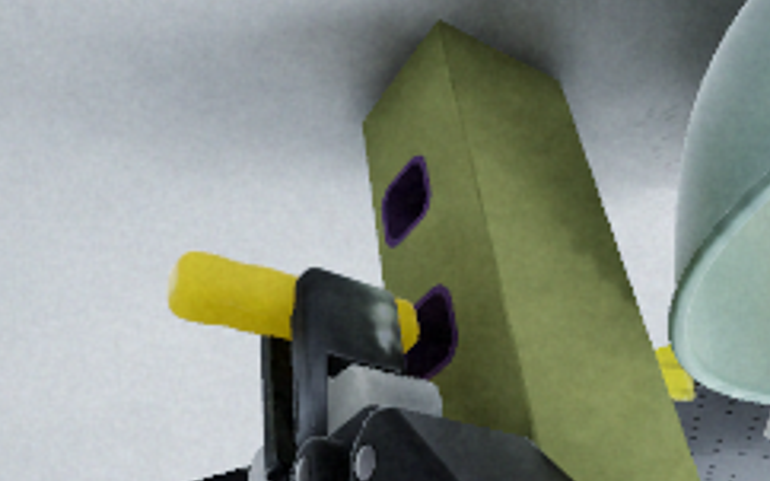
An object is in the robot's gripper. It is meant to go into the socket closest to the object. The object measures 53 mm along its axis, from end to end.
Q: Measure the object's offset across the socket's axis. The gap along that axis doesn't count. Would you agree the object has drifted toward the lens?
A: Yes
